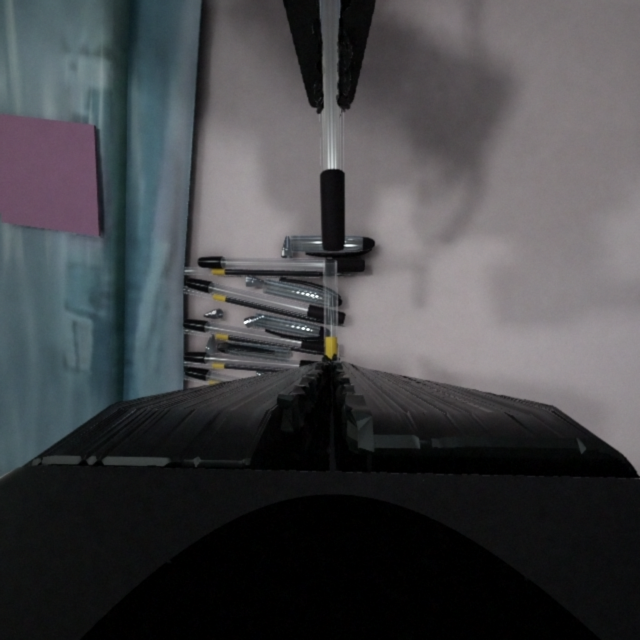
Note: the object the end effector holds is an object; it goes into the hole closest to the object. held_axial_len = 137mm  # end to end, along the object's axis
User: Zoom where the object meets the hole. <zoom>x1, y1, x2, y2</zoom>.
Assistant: <zoom>290, 240, 390, 340</zoom>
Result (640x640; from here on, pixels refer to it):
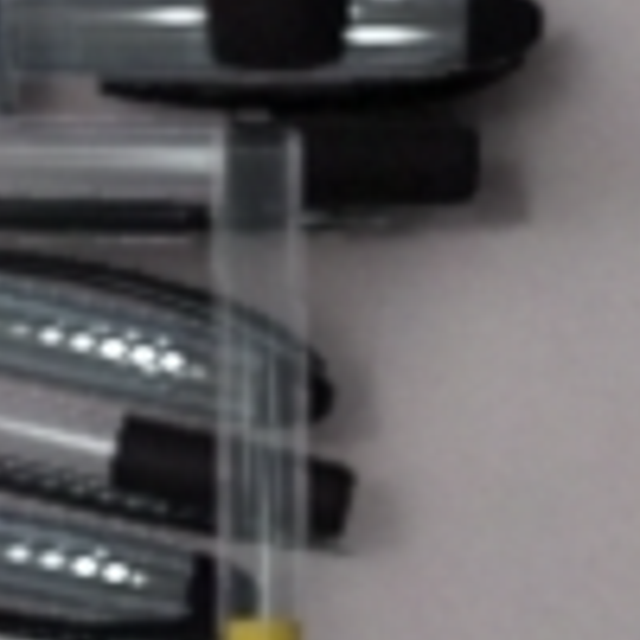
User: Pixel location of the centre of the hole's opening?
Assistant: (278, 65)
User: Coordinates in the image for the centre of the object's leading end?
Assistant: (256, 138)
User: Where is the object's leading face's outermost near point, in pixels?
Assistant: (255, 124)
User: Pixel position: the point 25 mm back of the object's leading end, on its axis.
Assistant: (263, 526)
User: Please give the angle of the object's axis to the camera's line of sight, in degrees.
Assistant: 72 degrees
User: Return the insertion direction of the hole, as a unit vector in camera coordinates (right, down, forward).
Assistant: [-0.04, -0.97, -0.23]
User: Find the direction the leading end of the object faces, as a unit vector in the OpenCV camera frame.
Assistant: [-0.01, -1.00, 0.07]
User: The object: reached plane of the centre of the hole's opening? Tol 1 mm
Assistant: no
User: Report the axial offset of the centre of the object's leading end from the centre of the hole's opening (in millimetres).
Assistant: 4.5 mm
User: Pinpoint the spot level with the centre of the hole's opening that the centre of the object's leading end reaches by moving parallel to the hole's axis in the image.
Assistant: (254, 66)
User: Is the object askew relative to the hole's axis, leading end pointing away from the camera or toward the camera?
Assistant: away
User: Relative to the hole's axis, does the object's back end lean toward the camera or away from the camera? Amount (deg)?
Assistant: toward, 18 degrees
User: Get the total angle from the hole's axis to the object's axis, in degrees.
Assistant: 18 degrees
